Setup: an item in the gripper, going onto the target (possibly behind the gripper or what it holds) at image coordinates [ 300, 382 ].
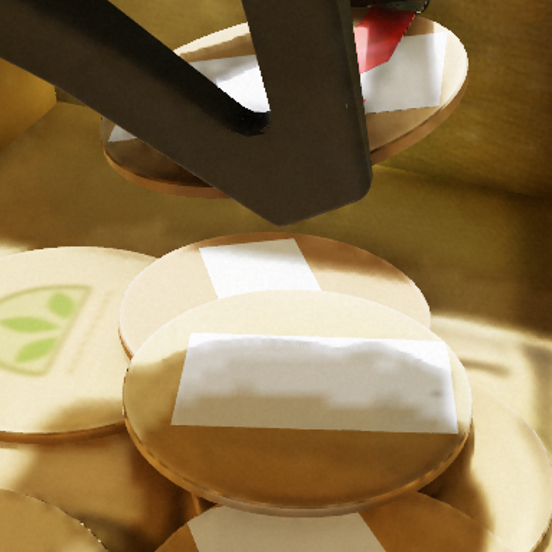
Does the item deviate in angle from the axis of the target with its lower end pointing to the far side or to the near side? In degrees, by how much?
3° to the far side
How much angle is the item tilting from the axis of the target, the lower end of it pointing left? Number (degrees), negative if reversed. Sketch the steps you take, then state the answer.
Lower end at [284, 97]
10 mm back along its center line: [269, 34]
If it were straight, that would be at [286, 32]
The difference has a component of 16.8 px left
At about 6.94 px/mm, that's 16.8 / 6.94 = 2.4 mm
Its top leans asin(2.4 / 10) = 14° that way, so its lower end points right
Answer: -14
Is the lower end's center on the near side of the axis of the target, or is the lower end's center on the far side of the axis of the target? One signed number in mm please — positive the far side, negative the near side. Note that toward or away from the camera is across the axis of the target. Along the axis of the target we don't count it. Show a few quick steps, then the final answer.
Lower end at [284, 97], target at [300, 382]
Gap along the axis ≈ 41.1 mm
Pushed straight on, it lands at [277, 320]
Its miss has a component of 60.7 px to the far side
Scale that way ≈ 3.57 px/mm
Offset = 60.7 / 3.57 = 17.0 mm
Answer: 17.0
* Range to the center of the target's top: 17.1 cm
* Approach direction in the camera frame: [-0.08, 0.81, 0.58]
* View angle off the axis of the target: 52°
